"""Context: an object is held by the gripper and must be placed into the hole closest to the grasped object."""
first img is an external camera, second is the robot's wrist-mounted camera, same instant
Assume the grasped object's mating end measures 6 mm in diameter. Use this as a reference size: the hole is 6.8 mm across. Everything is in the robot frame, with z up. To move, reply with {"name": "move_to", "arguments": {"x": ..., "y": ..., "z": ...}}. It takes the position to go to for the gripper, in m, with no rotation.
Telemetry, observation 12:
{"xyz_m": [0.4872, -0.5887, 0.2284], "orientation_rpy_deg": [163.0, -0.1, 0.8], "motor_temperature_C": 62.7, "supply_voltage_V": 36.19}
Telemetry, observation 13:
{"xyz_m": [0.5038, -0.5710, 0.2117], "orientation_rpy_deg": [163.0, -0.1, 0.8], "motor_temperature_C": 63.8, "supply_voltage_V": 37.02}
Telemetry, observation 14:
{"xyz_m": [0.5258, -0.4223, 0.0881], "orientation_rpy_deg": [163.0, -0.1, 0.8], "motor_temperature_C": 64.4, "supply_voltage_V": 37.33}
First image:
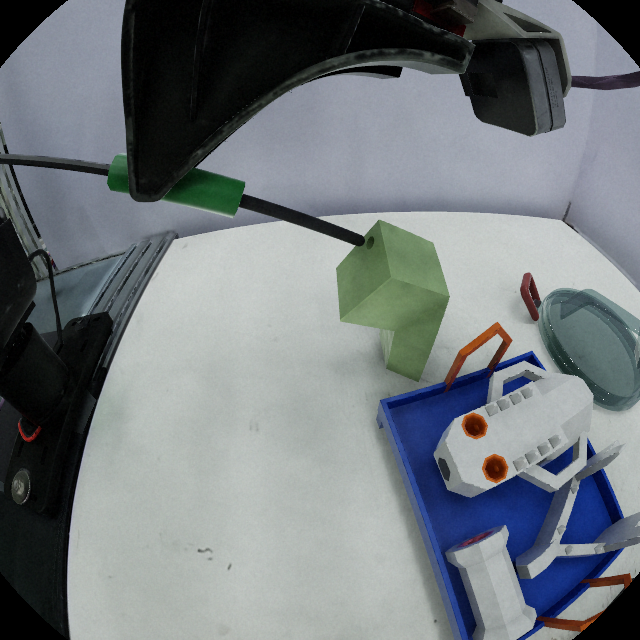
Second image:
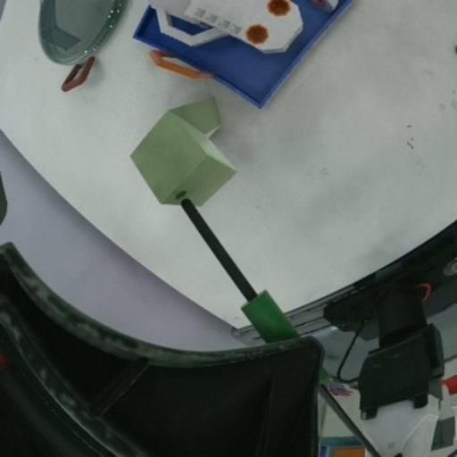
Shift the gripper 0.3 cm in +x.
{"name": "move_to", "arguments": {"x": 0.5288, "y": -0.4223, "z": 0.0881}}
